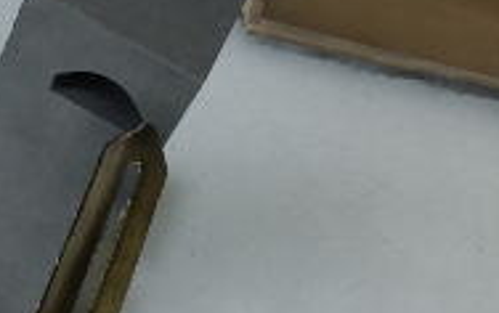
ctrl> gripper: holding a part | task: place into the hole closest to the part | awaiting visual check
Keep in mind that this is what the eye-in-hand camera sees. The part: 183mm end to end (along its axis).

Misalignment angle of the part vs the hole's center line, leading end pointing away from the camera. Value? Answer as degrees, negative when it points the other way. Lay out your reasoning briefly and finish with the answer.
If it were straight, the part would be seen about 43° from end-on
It's seen about 40° from end-on
Its tail end leans 43 - 40 = 3° toward the camera, so its leading end points away from the camera
=> 3
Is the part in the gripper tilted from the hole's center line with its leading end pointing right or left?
left
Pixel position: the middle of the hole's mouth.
(100, 96)
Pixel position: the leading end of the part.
(150, 124)
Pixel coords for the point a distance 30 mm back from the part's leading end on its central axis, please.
(93, 267)
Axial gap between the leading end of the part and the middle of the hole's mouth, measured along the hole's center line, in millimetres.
1.1 mm
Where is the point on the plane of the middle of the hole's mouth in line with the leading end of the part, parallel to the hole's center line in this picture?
(153, 120)
